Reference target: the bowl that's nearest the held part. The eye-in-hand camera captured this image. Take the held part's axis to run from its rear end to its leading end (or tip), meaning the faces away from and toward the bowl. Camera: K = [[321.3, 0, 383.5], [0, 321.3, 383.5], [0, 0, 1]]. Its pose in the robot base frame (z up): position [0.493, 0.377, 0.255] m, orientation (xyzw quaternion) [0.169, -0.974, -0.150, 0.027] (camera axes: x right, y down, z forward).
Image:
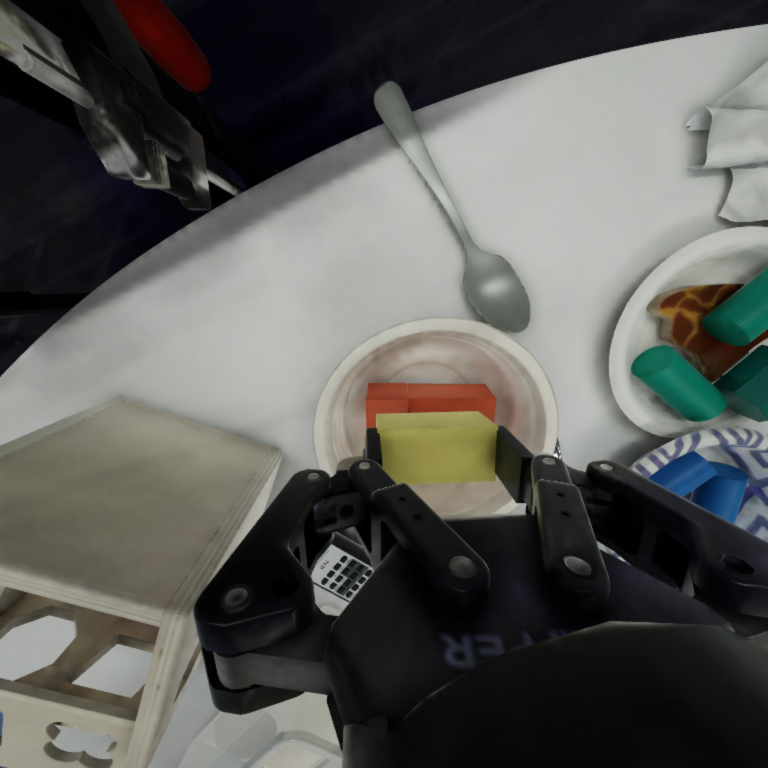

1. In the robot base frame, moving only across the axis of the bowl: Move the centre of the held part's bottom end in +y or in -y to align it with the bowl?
+y

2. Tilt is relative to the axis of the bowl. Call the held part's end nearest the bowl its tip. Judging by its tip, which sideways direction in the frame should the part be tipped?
Right

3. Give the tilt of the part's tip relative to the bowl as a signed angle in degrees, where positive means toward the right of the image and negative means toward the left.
-5°

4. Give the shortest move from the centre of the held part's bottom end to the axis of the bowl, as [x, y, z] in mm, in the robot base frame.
[-10.4, 7.3, 0.0]

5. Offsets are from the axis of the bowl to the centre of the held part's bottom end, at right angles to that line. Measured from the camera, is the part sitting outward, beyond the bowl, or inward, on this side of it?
Inward

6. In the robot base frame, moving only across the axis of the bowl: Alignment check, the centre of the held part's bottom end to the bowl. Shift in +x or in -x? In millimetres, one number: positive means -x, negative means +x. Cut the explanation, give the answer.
10.4

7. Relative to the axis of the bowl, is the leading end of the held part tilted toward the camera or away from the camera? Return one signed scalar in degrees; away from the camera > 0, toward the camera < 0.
6

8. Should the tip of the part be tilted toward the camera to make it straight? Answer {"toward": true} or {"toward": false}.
{"toward": true}

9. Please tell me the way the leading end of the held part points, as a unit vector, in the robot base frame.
[0.00, 0.14, -0.99]

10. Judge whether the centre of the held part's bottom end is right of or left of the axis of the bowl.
Left

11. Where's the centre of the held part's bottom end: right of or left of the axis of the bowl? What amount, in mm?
Left, 3.8 mm
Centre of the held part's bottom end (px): (427, 436)
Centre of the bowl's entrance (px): (435, 440)
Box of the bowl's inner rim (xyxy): [325, 331, 546, 529]
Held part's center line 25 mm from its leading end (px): (436, 453)
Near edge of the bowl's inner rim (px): (403, 336)
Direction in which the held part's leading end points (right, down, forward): [-0.05, -0.18, 0.98]
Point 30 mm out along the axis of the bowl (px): (443, 466)
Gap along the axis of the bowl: 14.3 mm
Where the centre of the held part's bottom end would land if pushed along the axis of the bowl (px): (424, 425)
